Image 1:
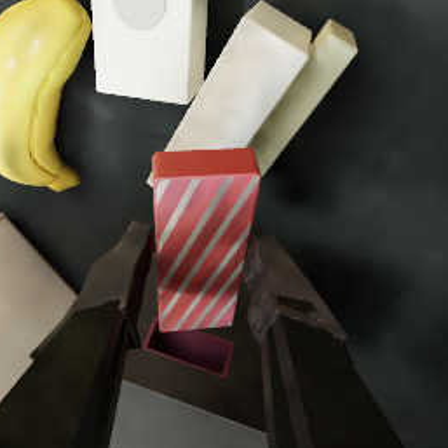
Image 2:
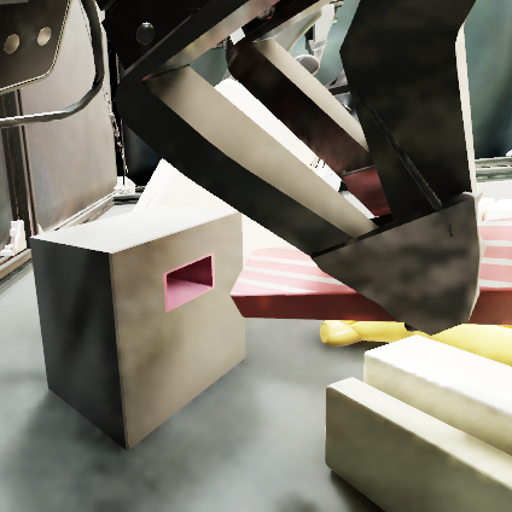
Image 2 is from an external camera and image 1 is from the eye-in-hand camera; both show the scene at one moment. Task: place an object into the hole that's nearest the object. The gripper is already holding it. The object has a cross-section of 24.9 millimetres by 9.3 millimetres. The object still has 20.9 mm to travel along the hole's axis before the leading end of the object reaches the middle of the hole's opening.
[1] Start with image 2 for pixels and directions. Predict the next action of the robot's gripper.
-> Tilt the object's tail end 14° down in the image and 4° away from the camera, pivoting on its leading end. Roll it 23° clockwise, as seen from its tail end. Move the object 3.8 mm down in the image and 2.1 mm away from the camera. Then push it straight in.
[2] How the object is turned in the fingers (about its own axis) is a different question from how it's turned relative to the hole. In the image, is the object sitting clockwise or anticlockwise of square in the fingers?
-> anticlockwise
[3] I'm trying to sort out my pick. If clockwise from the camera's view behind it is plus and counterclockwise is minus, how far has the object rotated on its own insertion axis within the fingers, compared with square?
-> -8°
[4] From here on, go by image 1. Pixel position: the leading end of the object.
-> (195, 316)
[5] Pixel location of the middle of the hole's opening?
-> (188, 345)
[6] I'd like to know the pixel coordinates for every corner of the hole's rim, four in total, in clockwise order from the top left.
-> (158, 318), (229, 342), (222, 374), (146, 347)
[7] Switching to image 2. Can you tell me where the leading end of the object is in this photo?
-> (246, 281)
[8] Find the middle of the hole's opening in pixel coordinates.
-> (191, 280)
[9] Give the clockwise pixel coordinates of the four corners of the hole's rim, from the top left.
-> (166, 274), (211, 254), (212, 286), (168, 309)
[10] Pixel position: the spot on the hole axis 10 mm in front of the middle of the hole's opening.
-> (216, 286)
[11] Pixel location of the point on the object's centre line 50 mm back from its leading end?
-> (481, 269)
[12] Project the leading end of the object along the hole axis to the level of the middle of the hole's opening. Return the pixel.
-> (189, 270)
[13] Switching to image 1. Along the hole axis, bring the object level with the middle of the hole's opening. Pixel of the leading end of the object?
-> (186, 355)
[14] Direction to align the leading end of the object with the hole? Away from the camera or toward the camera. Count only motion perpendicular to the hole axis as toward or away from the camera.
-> Away
